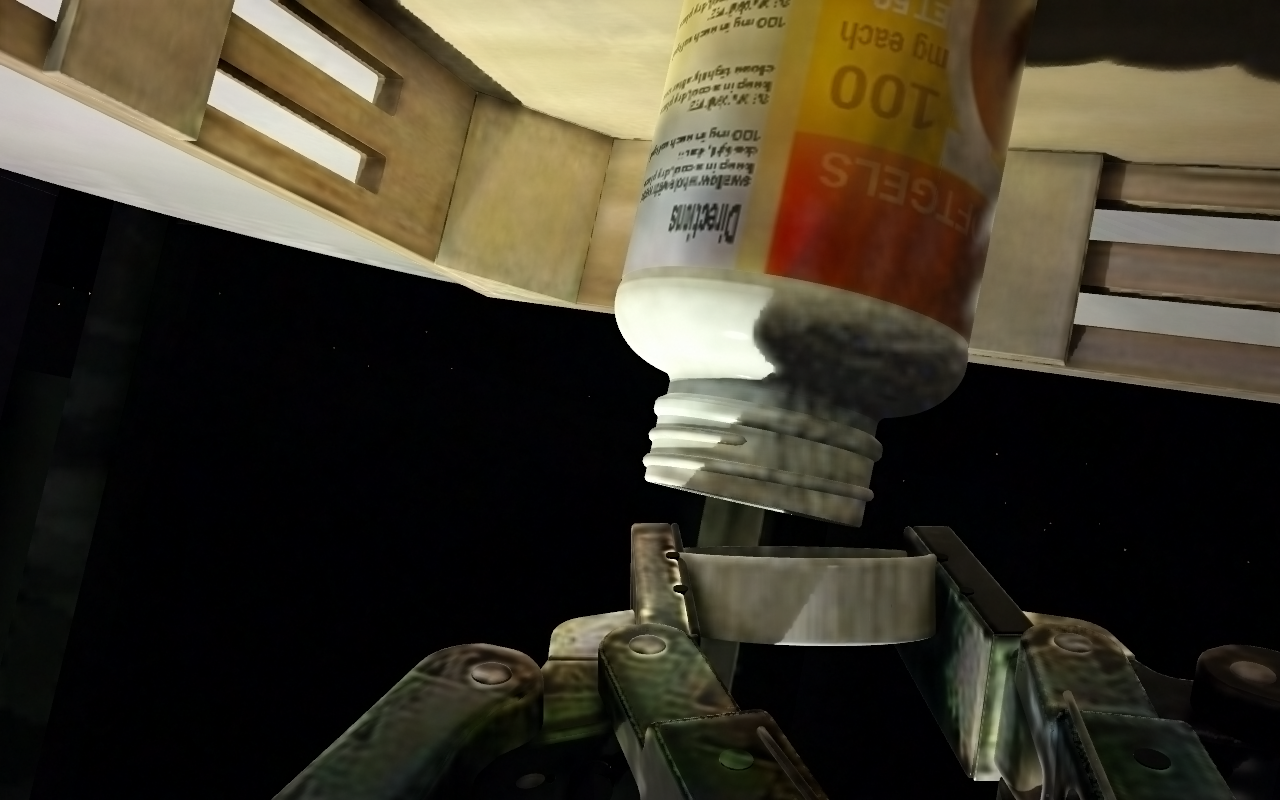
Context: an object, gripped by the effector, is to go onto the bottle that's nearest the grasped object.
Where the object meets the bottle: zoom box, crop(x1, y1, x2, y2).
crop(540, 250, 1090, 800)
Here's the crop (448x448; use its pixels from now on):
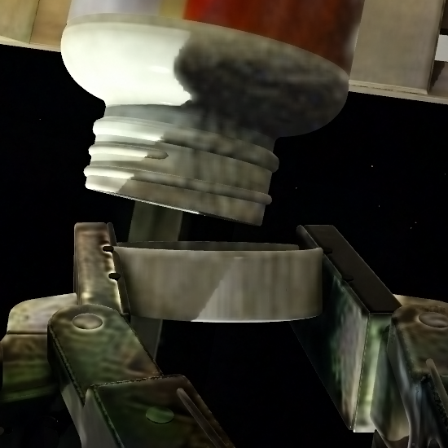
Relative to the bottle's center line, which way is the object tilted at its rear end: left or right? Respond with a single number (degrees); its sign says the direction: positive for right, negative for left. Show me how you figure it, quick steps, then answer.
Leading end at [211, 245]
10 mm back along its center line: [211, 300]
If it were straight, that would be at [200, 299]
The difference has a component of 11.4 px right
At about 5.51 px/mm, that's 11.4 / 5.51 = 2.1 mm
Its rear end leans asin(2.1 / 10) = 12° that way, so its leading end points left
=> 12
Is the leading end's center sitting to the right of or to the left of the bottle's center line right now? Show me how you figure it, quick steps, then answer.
Leading end at [211, 245], bottle at [172, 206]
Gap along the axis ≈ 5.6 mm
Pushed straight on, it lands at [217, 216]
Its miss has a component of 46.5 px right
Scale that way ≈ 5.32 px/mm
Offset = 46.5 / 5.32 = 8.7 mm
=> right
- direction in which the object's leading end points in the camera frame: [0.01, -1.00, 0.10]
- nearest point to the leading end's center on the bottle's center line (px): [166, 235]
